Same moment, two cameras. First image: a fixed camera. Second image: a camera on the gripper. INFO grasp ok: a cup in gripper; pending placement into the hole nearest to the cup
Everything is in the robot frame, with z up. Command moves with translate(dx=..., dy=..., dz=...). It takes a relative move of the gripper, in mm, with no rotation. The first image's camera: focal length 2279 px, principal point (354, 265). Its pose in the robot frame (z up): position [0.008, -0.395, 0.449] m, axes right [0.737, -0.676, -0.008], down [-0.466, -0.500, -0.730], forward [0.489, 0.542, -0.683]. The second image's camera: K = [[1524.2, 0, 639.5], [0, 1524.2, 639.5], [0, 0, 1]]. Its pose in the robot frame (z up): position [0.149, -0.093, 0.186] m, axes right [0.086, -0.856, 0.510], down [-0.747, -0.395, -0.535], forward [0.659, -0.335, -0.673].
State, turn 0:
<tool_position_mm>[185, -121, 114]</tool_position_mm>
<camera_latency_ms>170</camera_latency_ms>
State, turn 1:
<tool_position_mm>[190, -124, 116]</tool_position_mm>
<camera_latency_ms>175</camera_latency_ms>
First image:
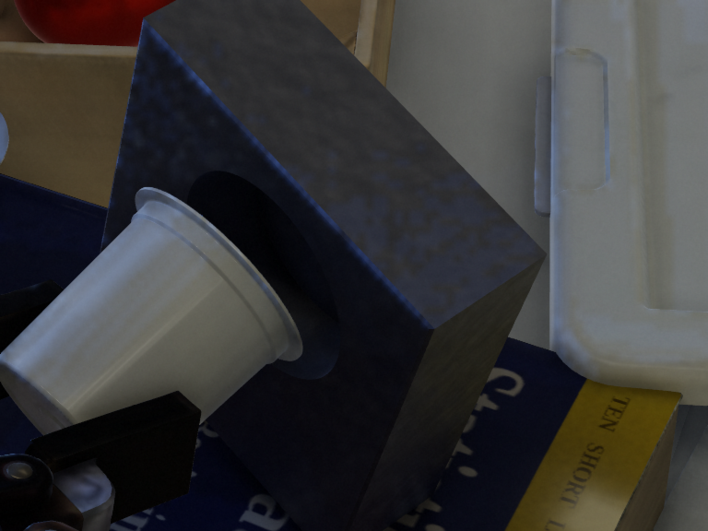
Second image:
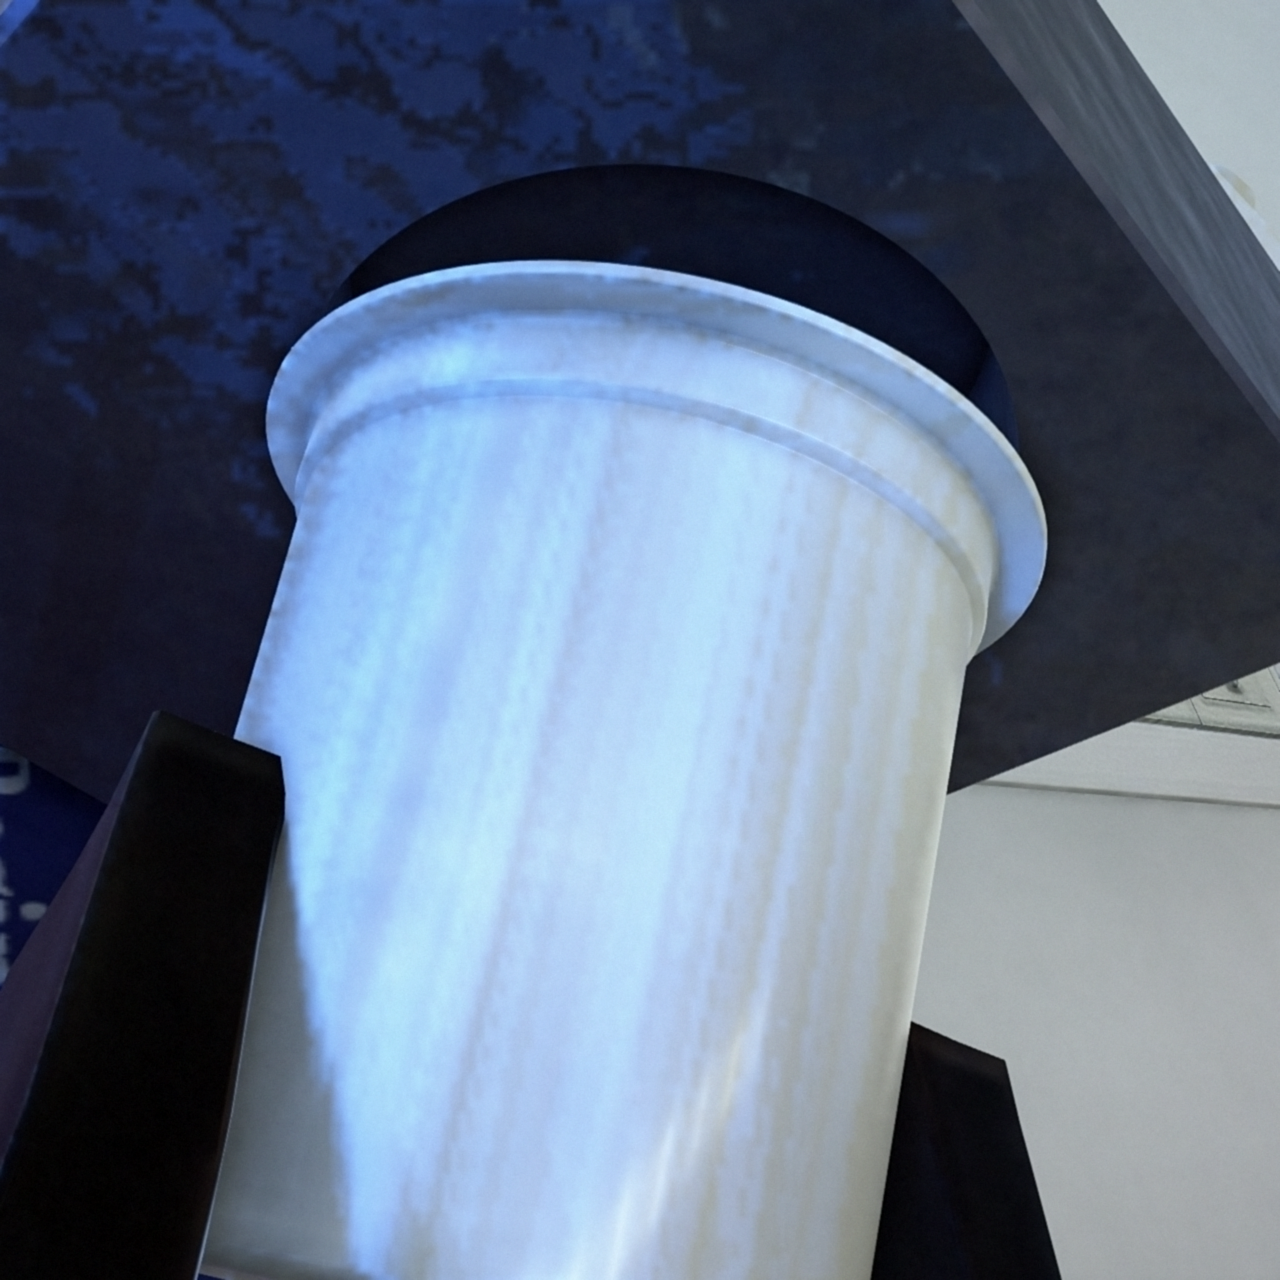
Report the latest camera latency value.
175 ms

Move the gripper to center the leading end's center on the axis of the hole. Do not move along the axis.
translate(dx=0, dy=-2, dz=-5)
